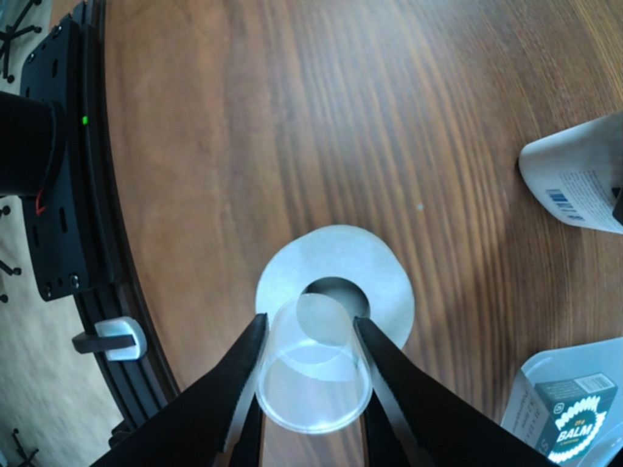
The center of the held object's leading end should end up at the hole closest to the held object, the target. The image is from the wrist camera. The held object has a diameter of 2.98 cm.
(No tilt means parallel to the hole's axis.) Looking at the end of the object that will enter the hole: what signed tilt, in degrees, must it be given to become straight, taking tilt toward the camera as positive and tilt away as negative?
4°

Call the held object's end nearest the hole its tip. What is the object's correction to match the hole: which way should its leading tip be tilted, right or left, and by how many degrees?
Right, 9 degrees

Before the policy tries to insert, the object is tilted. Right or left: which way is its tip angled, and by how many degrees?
Left, 9 degrees

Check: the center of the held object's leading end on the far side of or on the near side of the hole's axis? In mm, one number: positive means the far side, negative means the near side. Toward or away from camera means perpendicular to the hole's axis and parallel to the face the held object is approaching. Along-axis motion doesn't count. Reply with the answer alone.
5

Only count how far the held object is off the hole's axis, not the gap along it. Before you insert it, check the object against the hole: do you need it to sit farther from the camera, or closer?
Closer

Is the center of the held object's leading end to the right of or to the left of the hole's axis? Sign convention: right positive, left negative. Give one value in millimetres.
-5

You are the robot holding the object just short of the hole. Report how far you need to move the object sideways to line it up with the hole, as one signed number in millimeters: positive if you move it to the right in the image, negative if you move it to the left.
+5 mm
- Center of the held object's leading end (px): [312, 331]
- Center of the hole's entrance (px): [332, 312]
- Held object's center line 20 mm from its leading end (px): [312, 354]
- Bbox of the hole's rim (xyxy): [296, 276, 370, 346]
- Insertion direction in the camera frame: [0.16, -0.08, 0.98]
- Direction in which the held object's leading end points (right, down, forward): [-0.01, -0.07, 1.00]
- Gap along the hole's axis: 14 mm
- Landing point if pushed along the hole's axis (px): [317, 318]
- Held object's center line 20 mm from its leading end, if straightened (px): [301, 355]
